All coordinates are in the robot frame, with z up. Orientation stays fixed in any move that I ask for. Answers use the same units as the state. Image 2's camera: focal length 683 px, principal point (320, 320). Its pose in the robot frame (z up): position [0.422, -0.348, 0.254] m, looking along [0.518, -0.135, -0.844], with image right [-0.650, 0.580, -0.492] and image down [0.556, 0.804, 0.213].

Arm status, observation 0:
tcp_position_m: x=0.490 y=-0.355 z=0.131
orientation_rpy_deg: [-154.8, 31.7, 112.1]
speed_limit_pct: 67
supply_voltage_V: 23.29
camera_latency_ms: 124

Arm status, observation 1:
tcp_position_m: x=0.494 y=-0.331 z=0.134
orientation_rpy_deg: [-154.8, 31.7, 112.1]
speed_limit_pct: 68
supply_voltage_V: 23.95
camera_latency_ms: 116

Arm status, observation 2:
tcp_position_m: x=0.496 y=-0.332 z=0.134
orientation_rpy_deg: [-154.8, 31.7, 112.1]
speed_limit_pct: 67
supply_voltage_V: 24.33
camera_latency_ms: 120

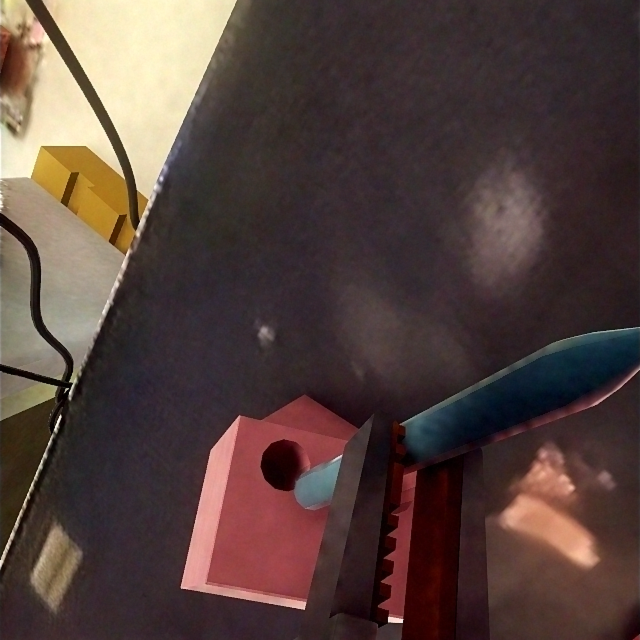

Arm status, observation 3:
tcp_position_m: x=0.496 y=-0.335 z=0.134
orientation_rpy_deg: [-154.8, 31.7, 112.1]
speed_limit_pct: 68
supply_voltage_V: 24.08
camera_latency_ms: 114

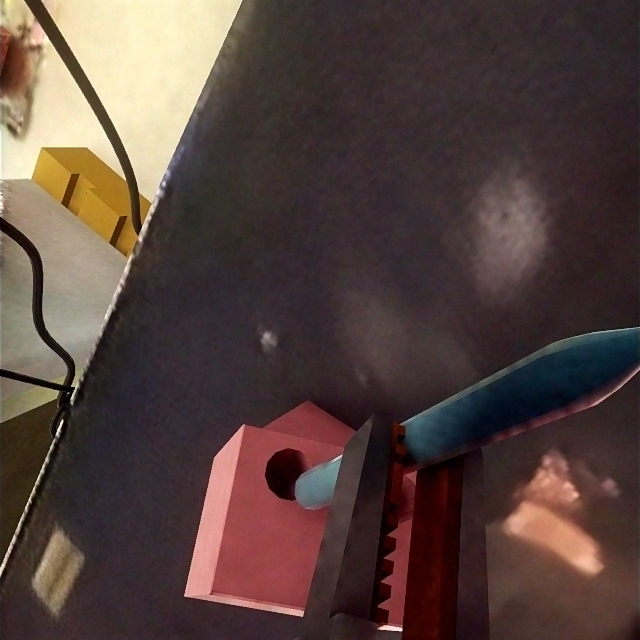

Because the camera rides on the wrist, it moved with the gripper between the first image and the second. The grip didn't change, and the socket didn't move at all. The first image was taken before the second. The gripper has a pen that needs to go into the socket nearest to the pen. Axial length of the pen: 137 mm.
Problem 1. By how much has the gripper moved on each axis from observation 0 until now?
x=0.006 y=0.020 z=0.003

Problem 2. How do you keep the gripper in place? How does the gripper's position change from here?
x=0.000 y=0.000 z=0.000

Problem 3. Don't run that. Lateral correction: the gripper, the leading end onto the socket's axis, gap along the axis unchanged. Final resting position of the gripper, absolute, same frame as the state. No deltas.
x=0.496 y=-0.342 z=0.134
